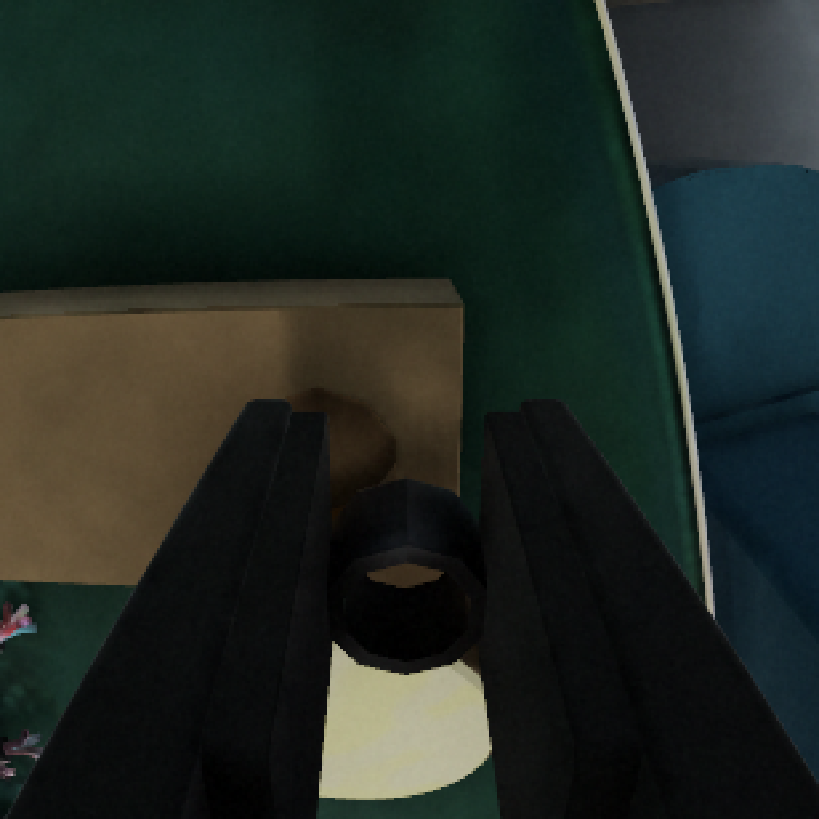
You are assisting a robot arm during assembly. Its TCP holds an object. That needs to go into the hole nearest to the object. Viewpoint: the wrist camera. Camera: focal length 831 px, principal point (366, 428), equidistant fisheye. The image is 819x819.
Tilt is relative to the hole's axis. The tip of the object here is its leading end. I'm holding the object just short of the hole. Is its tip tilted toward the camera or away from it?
Toward the camera.
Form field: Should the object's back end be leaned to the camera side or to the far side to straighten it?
The back end should be leaned 8° to the camera side.
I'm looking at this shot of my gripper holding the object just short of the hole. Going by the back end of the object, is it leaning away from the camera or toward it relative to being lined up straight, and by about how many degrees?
Away from the camera, 8°
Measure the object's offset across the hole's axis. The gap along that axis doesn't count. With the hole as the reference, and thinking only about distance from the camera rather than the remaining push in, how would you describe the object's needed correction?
Closer to the camera
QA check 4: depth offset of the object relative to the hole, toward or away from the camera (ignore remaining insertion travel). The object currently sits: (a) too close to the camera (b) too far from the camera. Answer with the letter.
b
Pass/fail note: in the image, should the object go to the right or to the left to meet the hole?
To the left
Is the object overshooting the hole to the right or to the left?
right
